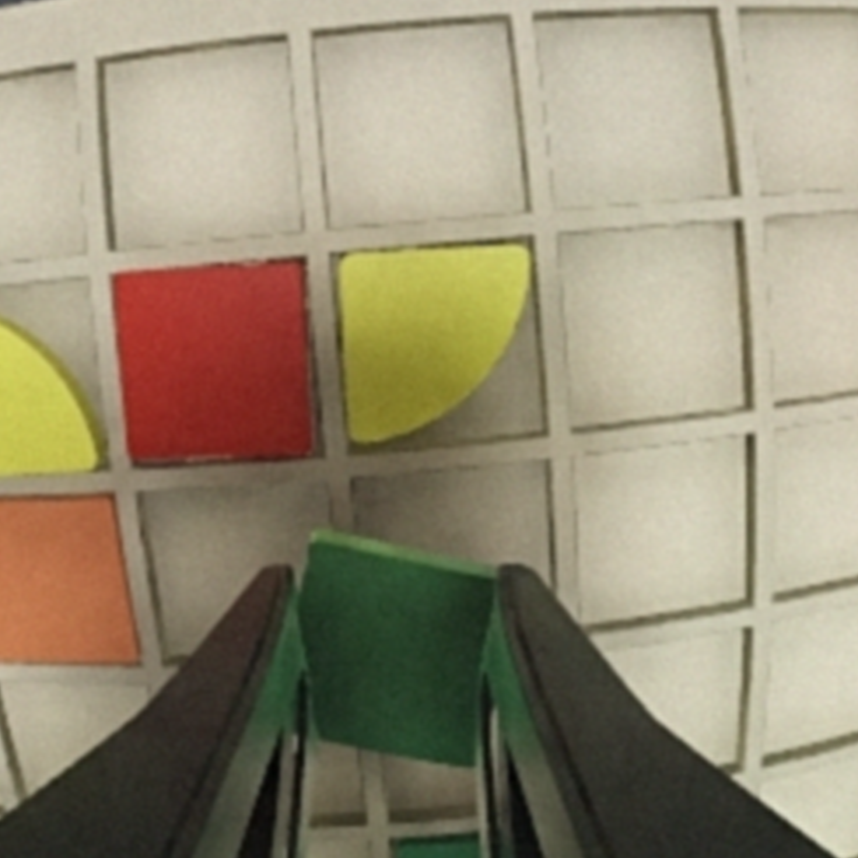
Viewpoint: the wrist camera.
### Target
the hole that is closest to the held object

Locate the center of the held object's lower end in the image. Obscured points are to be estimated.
(396, 645)
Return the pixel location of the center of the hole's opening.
(458, 563)
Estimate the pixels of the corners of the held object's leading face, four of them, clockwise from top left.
(315, 525), (526, 570), (471, 750), (272, 710)
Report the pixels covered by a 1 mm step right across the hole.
7.4
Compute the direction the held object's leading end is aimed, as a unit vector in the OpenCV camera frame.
[0.02, -0.02, 1.00]
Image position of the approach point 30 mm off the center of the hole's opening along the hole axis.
(480, 659)
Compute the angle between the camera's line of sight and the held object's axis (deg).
25°
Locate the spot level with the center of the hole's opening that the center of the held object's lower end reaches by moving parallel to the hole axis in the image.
(395, 595)
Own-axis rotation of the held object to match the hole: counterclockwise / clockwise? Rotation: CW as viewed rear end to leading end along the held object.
Counterclockwise
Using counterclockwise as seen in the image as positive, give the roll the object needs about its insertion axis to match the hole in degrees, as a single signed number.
18
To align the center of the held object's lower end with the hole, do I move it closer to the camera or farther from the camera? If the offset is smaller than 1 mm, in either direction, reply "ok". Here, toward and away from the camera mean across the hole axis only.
Closer
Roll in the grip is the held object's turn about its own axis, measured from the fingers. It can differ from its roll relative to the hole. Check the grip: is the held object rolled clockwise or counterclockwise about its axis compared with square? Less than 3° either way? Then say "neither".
Clockwise
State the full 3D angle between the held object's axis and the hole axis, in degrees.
1°
